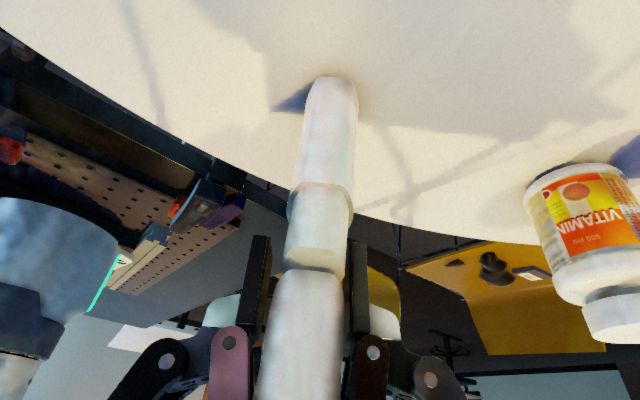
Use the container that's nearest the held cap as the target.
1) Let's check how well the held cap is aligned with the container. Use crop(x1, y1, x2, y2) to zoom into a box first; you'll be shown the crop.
crop(200, 180, 420, 400)
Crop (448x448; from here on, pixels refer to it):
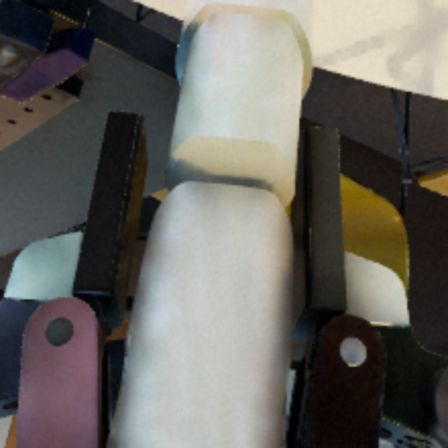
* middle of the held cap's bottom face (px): (221, 244)
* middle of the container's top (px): (230, 188)
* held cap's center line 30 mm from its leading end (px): (202, 409)
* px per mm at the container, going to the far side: 2.2
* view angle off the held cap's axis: 63 degrees
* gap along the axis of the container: 0.005 m
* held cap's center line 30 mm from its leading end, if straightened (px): (201, 414)
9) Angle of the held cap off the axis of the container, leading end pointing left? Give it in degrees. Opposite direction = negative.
0
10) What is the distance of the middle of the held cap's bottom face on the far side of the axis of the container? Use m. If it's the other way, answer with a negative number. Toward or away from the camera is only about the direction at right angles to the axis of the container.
+0.016
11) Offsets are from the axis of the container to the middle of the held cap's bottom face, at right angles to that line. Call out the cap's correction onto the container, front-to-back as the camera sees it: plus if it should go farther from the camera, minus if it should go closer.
-16 mm
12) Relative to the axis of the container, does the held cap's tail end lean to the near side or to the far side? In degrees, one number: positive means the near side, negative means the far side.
+8
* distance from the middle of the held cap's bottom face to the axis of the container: 0.016 m
